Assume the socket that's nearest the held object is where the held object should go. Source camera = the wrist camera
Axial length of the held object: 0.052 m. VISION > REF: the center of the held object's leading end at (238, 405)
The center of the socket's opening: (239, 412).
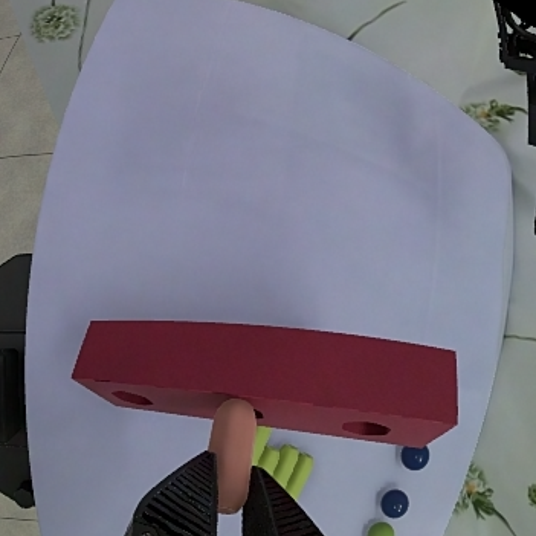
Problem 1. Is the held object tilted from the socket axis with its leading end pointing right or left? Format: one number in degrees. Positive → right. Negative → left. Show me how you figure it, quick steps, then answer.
Leading end at (238, 405)
50 mm back along its center line: (222, 505)
If it were straight, that would be at (217, 508)
The difference has a component of 3.7 px right
At about 2.28 px/mm, that's 3.7 / 2.28 = 1.6 mm
Its rear end leans asin(1.6 / 50) = 2° that way, so its leading end points left
=> -2

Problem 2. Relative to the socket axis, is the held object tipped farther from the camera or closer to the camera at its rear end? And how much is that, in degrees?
17° closer

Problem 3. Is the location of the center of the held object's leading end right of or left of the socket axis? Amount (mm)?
1.6 mm left

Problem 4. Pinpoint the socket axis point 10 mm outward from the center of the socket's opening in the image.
(236, 430)

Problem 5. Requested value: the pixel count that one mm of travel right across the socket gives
1.9

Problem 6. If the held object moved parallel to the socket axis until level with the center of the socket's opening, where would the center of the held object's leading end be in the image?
(238, 402)
